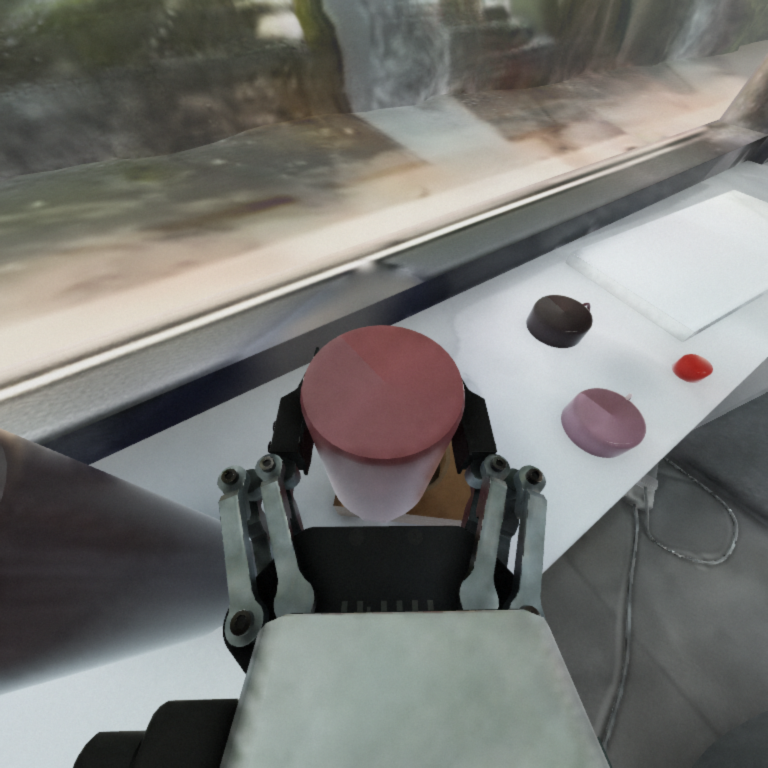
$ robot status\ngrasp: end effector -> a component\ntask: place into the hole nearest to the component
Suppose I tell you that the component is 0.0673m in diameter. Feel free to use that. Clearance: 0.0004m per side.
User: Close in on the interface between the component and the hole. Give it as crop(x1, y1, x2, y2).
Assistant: crop(200, 290, 540, 630)
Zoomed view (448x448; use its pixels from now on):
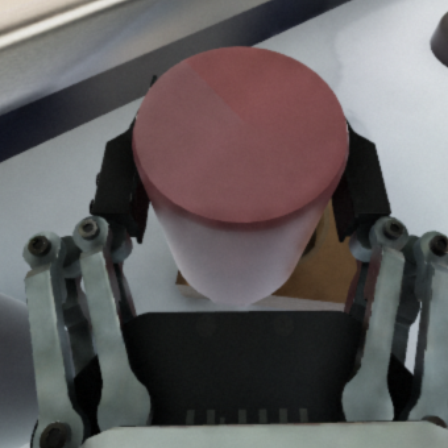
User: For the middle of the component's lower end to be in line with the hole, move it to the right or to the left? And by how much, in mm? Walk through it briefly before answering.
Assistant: Lower end at [236, 250], hole at [271, 211]
Gap along the axis ≈ 13.6 mm
Pushed straight in, it lands at [236, 257]
Its miss has a component of 30.3 px to the left
Scale that way ≈ 1.59 px/mm
Offset = 30.3 / 1.59 = 19.1 mm
Final answer: Right, 19.1 mm
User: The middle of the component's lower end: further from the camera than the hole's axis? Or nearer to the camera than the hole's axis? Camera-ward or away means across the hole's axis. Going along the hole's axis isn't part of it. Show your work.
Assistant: Lower end at [236, 250], hole at [271, 211]
Gap along the axis ≈ 13.6 mm
Pushed straight in, it lands at [236, 257]
Its miss has a component of 49.6 px nearer to the camera
Scale that way ≈ 1.56 px/mm
Offset = 49.6 / 1.56 = 31.8 mm
Final answer: Nearer
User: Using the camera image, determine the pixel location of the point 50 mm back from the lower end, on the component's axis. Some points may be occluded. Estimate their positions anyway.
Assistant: [237, 219]
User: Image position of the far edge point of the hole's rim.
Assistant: [275, 165]
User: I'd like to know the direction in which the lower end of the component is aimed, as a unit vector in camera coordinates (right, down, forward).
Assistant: [-0.02, 0.57, 0.82]
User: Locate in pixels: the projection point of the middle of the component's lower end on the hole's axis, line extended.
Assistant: [273, 203]
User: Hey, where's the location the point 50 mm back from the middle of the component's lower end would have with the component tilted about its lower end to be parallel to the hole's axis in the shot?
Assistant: [236, 219]
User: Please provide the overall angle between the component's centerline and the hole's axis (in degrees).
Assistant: 1°
